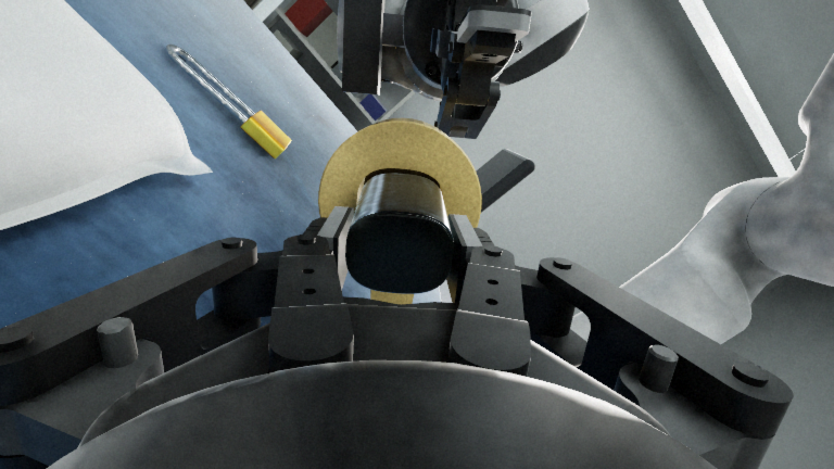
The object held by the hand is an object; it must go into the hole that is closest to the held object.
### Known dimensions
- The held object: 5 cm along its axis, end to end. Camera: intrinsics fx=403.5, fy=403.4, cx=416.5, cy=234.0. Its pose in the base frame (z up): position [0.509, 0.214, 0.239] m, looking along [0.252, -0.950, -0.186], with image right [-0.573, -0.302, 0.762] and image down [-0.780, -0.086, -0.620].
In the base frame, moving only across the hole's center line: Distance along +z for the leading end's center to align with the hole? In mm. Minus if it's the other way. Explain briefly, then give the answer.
Move right ≈ -0.5 mm, along [-0.57, -0.32, 0.76]
Move down in the image ≈ -0.3 mm, along [-0.67, -0.37, -0.65]
z: -0.5 × 0.76 + -0.3 × -0.65 = -0.2 mm
Answer: -0.2

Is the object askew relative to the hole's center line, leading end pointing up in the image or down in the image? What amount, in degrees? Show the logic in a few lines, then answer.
Leading end at (401, 207)
30 mm back along its center line: (400, 233)
If it were straight, that would be at (399, 226)
The difference has a component of 7.2 px down in the image
At about 2.48 px/mm, that's 7.2 / 2.48 = 2.9 mm
Its back end leans asin(2.9 / 30) = 6° that way, so its leading end points up in the image
Answer: 6° up

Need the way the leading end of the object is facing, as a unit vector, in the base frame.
[0.56, -0.83, 0.06]

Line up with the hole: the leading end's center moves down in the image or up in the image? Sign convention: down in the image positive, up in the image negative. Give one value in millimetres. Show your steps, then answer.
Leading end at (401, 207), hole at (400, 205)
Gap along the axis ≈ 1.9 mm
Pushed straight in, it lands at (401, 206)
Its miss has a component of 0.7 px down in the image
Scale that way ≈ 2.12 px/mm
Offset = 0.7 / 2.12 = 0.3 mm
Answer: -0.3

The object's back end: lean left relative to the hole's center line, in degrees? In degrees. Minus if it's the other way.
-1

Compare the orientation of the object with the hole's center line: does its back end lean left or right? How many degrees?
1° right

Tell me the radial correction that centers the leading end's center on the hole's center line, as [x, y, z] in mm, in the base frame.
[0.5, 0.3, -0.2]

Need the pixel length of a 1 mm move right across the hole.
2.2

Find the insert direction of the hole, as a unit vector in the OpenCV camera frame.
[-0.02, -0.31, 0.95]

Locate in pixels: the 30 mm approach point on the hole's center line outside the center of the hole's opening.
(398, 223)

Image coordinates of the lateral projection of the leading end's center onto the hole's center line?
(400, 206)

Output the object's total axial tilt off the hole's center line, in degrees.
6
